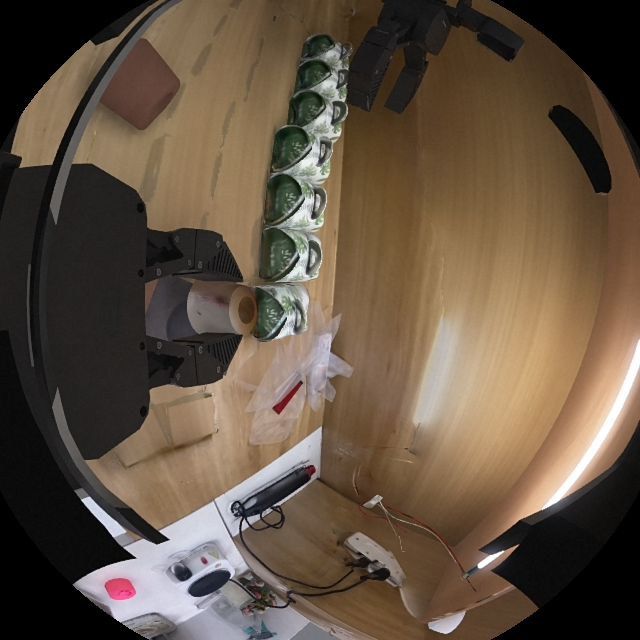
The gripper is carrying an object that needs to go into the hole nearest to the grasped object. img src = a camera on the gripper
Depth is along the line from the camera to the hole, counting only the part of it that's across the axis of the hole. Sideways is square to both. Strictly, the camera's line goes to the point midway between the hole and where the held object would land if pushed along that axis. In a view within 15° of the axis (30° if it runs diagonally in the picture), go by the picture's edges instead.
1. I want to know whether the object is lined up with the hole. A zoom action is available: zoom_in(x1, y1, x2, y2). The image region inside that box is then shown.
zoom_in(120, 190, 300, 370)
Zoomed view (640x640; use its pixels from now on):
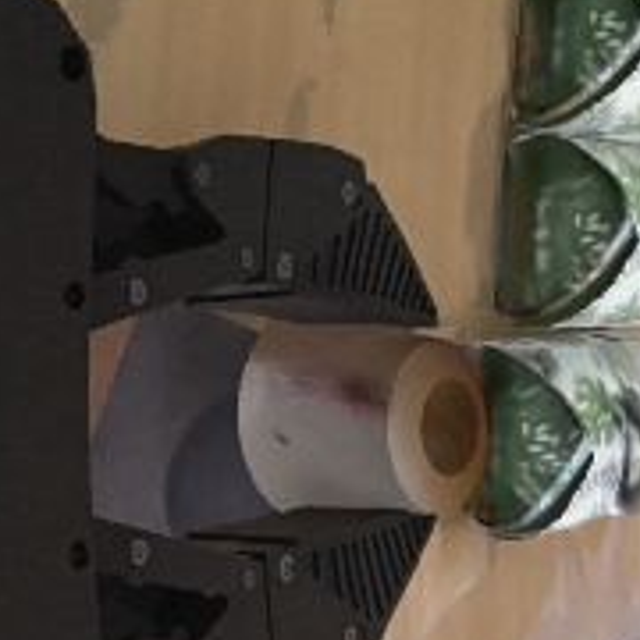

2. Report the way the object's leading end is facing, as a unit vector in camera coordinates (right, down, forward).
[-0.94, -0.03, 0.33]

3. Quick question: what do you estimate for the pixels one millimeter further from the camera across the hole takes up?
3.2

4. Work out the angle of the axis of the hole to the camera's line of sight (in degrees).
28 degrees

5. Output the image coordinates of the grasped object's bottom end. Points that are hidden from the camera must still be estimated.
[314, 412]

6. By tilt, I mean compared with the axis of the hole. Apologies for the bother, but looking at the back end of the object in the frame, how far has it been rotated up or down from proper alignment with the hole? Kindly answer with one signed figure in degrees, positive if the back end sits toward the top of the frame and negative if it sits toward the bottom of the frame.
+17°

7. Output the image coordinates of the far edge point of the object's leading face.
[375, 456]

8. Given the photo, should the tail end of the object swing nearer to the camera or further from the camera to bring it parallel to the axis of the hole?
nearer

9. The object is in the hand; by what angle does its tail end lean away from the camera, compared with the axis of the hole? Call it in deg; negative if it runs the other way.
12

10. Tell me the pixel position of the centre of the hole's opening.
[258, 488]

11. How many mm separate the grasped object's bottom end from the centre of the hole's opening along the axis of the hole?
21.4 mm

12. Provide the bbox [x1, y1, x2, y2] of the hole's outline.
[164, 386, 344, 585]

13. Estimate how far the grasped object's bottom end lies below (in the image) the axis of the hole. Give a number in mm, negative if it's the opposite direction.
-24.1

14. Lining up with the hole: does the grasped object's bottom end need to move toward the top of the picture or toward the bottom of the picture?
down

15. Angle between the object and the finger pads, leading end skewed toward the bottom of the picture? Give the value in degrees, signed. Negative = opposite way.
0

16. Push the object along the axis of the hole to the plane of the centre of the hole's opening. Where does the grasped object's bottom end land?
[279, 397]

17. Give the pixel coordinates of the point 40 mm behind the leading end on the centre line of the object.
[440, 411]
